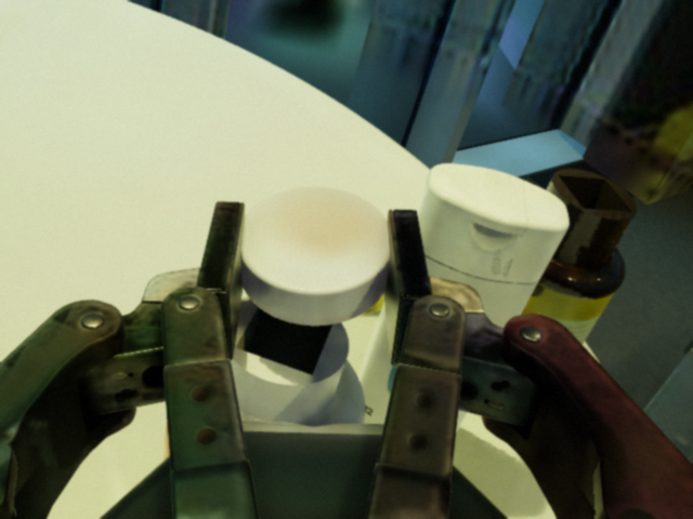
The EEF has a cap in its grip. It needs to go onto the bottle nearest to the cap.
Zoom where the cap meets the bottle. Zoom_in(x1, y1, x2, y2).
zoom_in(150, 130, 450, 430)
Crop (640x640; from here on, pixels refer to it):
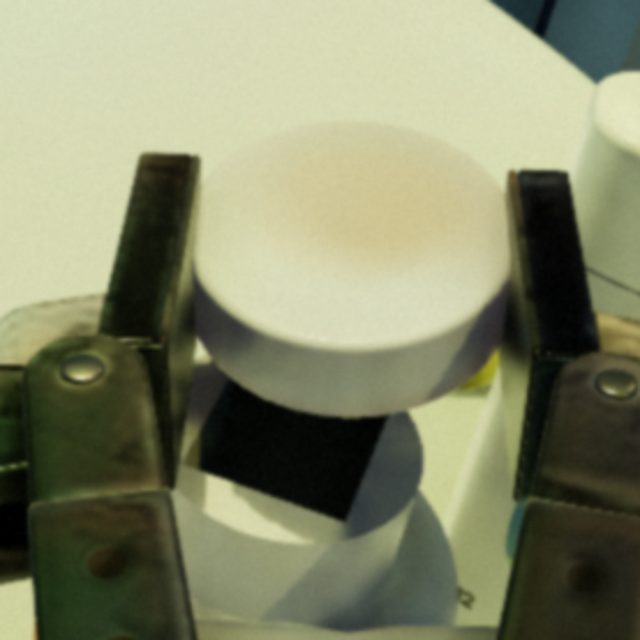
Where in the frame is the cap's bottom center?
x=351, y=295
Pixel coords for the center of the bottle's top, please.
x=289, y=437
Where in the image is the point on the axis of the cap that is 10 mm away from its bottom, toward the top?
x=352, y=237
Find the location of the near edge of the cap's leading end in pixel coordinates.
x=324, y=418
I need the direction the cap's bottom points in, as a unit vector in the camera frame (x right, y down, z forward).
[-0.04, 0.70, 0.71]
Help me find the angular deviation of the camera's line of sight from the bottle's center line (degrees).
46°
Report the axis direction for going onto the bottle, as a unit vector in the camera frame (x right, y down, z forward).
[-0.23, 0.76, 0.61]
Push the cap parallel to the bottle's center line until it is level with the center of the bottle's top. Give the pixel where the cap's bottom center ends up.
x=325, y=392
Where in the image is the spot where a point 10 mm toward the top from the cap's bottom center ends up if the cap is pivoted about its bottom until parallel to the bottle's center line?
x=368, y=232
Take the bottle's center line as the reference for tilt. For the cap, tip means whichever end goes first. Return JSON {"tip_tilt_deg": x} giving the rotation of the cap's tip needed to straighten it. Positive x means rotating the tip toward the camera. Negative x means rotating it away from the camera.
{"tip_tilt_deg": 8}
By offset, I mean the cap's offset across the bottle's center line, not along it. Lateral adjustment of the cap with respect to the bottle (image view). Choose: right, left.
Left
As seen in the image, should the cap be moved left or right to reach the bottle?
Left
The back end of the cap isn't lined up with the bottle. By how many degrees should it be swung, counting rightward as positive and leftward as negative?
+10°
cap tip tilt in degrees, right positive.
10
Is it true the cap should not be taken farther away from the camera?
Yes
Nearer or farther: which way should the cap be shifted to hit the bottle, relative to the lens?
Nearer
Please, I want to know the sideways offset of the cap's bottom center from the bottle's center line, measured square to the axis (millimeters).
10.1 mm
